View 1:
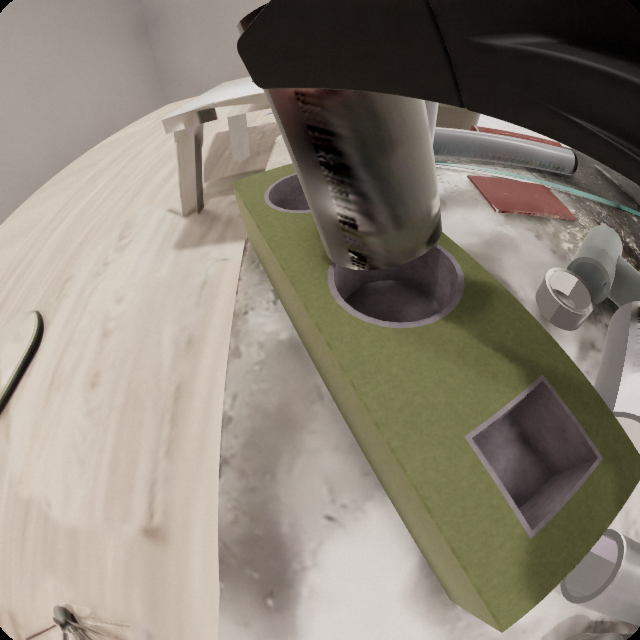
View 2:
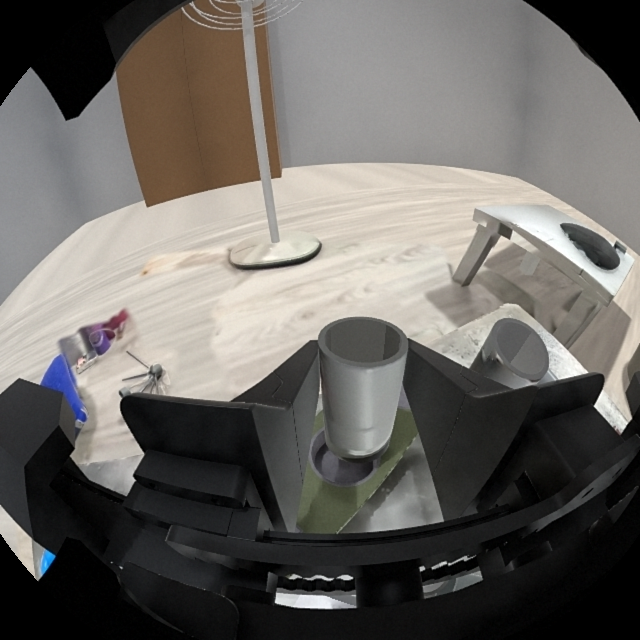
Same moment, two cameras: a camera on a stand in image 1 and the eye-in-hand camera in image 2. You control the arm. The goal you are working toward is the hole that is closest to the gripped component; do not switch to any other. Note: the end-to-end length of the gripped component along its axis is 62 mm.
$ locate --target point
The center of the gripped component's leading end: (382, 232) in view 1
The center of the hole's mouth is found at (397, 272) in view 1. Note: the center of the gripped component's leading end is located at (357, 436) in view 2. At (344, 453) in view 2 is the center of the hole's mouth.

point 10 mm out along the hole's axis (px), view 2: (344, 447)
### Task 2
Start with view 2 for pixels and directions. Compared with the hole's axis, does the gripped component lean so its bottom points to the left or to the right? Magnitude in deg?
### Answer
right, 2°
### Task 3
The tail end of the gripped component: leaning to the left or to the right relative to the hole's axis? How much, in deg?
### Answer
left, 2°
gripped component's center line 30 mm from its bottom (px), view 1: (357, 130)
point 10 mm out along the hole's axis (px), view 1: (400, 244)
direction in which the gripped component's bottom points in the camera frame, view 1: [0.30, 0.65, 0.69]
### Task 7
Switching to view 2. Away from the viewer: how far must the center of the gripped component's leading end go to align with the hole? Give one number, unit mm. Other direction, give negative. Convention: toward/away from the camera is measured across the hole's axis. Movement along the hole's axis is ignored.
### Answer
-7.3
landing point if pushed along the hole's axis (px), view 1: (381, 253)
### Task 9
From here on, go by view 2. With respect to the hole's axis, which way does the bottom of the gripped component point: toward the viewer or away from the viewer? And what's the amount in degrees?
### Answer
toward, 13°
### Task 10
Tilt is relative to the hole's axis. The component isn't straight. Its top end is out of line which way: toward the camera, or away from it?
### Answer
away
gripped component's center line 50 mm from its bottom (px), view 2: (361, 364)
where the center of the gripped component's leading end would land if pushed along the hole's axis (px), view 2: (356, 441)
